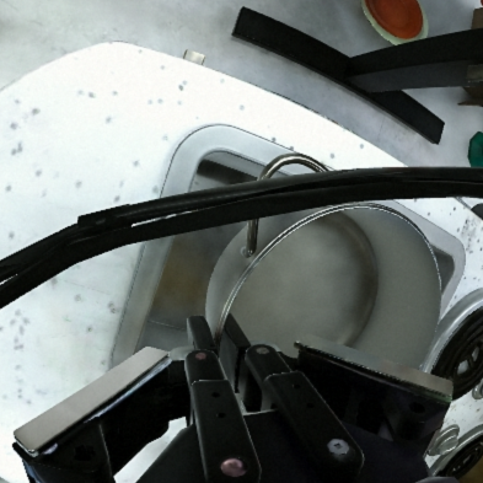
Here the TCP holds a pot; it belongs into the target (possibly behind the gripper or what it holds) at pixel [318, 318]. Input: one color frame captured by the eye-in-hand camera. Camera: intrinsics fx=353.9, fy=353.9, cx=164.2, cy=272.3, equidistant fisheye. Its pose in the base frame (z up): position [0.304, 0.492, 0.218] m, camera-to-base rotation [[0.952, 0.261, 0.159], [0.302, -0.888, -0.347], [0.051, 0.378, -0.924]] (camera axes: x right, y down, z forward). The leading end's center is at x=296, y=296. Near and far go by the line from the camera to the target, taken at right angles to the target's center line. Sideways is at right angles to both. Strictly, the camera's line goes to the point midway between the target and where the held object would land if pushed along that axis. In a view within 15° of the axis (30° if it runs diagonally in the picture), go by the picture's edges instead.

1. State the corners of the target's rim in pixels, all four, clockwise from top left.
x=205, y=143, x=458, y=260, x=368, y=415, x=126, y=378
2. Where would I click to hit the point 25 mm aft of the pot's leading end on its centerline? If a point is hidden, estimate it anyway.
x=313, y=312
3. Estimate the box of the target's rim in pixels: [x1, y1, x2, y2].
[126, 143, 458, 415]
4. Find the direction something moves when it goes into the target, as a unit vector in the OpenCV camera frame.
[-0.05, -0.38, 0.92]
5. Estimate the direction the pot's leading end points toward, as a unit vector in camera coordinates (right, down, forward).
[-0.07, -0.30, 0.95]
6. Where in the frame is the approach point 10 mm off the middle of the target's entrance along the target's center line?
x=324, y=325
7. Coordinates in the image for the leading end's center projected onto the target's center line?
x=323, y=325
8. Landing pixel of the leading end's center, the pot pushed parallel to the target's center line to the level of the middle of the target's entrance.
x=291, y=290
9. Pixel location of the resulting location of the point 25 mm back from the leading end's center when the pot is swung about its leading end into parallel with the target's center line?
x=312, y=315
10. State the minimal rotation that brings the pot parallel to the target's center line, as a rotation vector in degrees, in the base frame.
[5, 1, 0]
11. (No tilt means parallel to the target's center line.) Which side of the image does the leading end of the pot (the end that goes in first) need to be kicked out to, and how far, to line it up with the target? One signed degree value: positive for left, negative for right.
-4°
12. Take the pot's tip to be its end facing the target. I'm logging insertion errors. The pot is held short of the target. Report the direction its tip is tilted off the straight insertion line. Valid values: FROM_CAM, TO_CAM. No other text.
FROM_CAM
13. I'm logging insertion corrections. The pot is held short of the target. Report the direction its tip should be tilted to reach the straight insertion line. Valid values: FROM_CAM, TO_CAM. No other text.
TO_CAM
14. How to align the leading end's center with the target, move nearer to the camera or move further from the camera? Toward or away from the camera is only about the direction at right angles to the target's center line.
further
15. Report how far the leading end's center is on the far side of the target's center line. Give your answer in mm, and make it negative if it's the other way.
-33.1
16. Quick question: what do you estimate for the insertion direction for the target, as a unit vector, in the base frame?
[0.00, 0.00, -1.00]
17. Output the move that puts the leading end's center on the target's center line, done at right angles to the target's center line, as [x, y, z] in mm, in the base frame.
[30.0, -14.0, 0.0]
